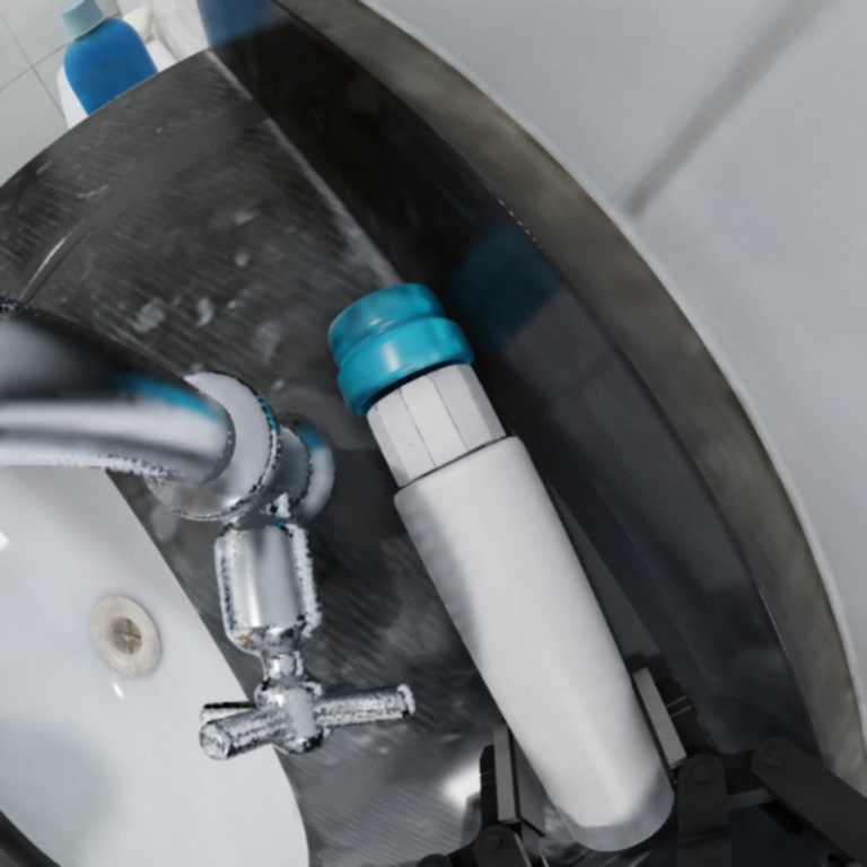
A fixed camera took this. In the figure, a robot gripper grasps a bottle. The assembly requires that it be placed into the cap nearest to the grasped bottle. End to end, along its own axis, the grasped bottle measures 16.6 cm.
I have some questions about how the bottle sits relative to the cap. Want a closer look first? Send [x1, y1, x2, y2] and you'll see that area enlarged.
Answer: [170, 290, 690, 810]
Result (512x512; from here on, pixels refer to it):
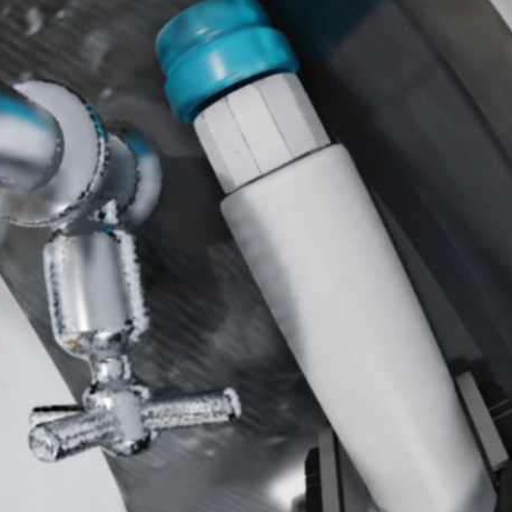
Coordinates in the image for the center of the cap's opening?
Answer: [240, 96]
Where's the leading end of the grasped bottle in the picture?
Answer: [244, 100]
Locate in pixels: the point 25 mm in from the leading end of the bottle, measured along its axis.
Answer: [282, 177]
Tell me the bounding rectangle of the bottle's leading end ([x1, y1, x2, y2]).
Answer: [192, 72, 295, 126]
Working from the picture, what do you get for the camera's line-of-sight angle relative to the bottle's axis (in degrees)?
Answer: 78
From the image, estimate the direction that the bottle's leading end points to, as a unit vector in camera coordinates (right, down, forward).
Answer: [-0.44, -0.89, 0.11]
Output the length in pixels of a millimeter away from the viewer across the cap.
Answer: 0.7
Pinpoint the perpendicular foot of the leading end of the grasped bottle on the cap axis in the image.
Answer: [242, 100]
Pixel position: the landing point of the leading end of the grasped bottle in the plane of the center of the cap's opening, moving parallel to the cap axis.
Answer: [242, 96]
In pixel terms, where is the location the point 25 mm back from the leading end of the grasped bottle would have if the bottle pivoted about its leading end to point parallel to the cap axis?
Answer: [281, 177]
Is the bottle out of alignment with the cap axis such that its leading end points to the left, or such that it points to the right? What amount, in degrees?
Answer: 1° left
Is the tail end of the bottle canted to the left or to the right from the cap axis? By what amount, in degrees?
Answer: 1° right
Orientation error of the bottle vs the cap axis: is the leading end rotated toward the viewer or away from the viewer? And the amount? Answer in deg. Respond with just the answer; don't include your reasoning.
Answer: 0°
